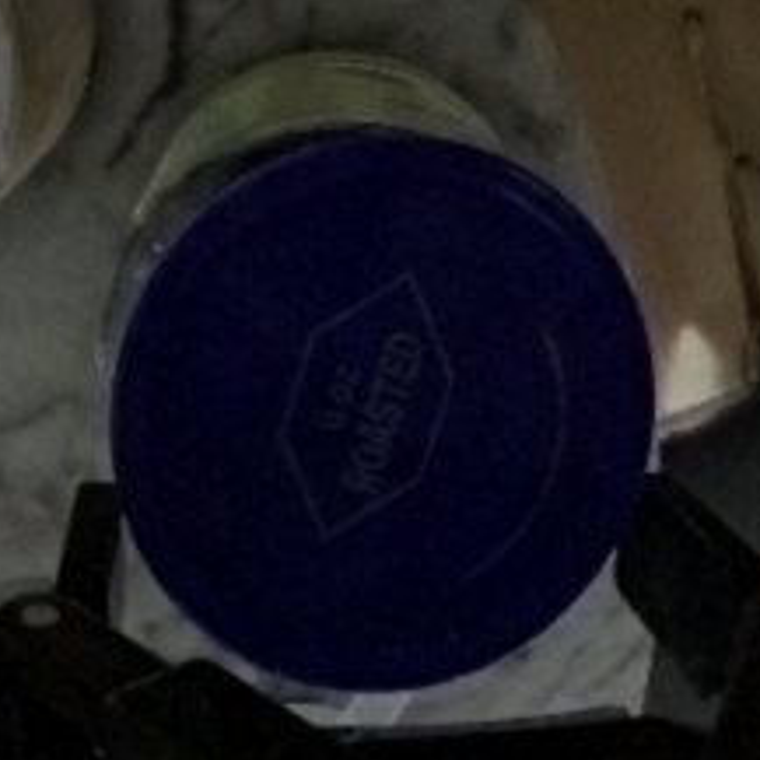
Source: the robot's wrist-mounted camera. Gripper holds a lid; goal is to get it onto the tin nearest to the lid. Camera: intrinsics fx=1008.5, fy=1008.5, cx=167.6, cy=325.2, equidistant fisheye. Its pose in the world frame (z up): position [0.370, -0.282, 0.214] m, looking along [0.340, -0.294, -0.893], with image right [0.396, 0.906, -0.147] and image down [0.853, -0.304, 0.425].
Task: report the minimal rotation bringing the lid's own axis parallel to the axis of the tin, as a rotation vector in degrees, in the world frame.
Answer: [18, 15, 0]

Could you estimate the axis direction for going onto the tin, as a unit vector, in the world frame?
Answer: [0.00, 0.00, -1.00]

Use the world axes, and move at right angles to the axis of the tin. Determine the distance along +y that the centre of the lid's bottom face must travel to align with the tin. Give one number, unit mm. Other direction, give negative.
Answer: -8

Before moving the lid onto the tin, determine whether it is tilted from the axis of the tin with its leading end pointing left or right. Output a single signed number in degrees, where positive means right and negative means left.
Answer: -13

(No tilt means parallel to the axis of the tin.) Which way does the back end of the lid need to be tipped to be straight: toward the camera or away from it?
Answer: The back end needs to be tipped away from the camera.

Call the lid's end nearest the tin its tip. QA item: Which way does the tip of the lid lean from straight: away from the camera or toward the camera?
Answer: The tip leans 20° away from the camera.
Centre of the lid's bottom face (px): (391, 419)
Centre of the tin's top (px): (338, 365)
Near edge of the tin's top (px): (319, 119)
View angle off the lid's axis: 18°
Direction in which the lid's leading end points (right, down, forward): [-0.04, -0.07, 1.00]
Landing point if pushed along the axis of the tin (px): (386, 366)
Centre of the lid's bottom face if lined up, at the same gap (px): (339, 418)
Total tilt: 24°
